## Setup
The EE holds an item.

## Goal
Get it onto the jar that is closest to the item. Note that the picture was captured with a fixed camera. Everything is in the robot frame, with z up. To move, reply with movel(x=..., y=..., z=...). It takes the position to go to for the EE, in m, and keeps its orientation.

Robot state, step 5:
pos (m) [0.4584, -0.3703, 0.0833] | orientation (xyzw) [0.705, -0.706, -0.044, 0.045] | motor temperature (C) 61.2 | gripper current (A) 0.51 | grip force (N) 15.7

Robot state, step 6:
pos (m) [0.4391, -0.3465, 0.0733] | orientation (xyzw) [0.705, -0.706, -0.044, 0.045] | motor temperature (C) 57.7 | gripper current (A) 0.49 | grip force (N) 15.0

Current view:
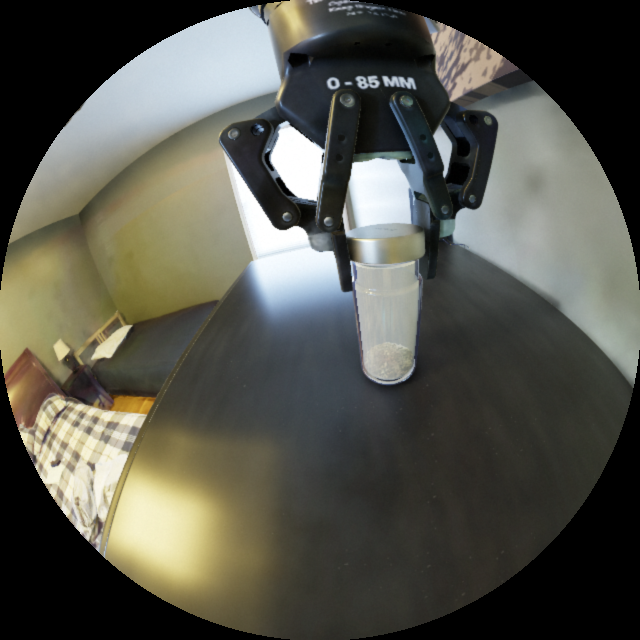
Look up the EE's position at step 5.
[0.4584, -0.3703, 0.0833]
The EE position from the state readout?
[0.4391, -0.3465, 0.0733]
